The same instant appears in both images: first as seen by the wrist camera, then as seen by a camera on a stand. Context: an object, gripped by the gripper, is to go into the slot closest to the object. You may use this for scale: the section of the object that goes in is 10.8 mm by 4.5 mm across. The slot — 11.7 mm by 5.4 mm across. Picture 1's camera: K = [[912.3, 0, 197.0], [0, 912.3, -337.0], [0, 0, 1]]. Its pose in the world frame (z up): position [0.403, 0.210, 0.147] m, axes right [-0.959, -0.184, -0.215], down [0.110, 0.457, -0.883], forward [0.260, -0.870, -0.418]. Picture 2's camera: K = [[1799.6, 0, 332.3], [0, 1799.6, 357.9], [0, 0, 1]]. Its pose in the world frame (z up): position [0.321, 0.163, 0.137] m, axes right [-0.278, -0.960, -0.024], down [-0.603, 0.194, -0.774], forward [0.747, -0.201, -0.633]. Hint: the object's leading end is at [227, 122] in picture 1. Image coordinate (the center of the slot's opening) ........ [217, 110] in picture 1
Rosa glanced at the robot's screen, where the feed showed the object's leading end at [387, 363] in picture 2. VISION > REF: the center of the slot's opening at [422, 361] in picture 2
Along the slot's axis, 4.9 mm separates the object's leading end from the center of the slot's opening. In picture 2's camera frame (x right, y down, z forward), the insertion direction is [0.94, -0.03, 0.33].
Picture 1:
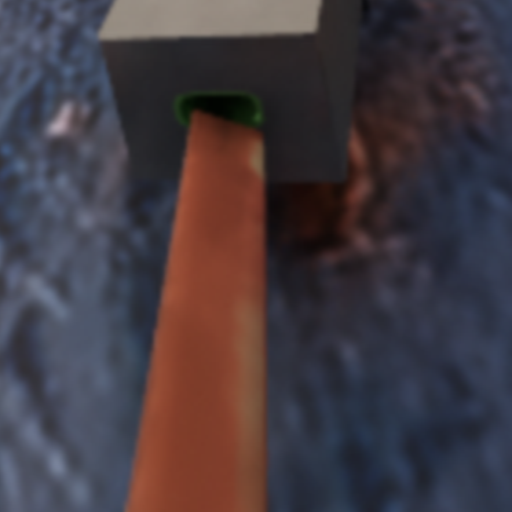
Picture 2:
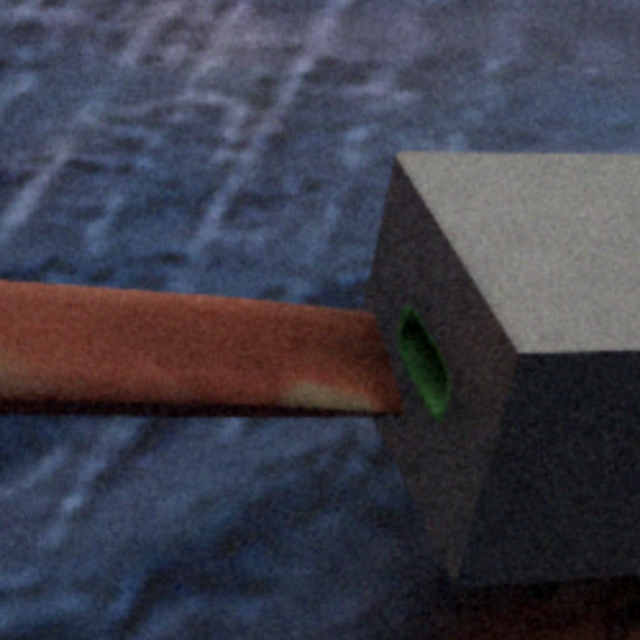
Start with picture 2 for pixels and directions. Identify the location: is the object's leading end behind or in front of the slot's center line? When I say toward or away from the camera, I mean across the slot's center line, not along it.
In front

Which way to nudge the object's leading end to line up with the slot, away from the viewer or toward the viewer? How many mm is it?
Away, 3.5 mm

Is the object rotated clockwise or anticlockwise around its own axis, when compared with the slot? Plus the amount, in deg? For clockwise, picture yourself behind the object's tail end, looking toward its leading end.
Clockwise, 25°

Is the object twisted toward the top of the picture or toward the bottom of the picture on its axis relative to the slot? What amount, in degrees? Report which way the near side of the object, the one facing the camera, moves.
Down, 25°

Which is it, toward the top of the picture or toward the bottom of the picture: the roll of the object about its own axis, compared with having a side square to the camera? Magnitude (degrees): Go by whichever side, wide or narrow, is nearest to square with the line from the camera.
Up, 31°

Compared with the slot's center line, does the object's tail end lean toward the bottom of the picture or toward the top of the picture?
Up

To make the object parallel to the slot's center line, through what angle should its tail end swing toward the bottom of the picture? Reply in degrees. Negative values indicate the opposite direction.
4

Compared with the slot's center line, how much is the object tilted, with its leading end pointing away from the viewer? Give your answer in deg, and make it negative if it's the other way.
16

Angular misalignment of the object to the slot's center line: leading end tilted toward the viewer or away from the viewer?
Away
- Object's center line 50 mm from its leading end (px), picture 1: [197, 424]
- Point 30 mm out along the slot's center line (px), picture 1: [165, 294]
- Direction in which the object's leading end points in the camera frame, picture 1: [0.09, -0.03, 1.00]
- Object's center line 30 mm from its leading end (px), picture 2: [87, 348]
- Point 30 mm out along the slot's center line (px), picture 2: [103, 371]
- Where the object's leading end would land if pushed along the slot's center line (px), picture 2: [437, 362]
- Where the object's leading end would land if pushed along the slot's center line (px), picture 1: [234, 98]
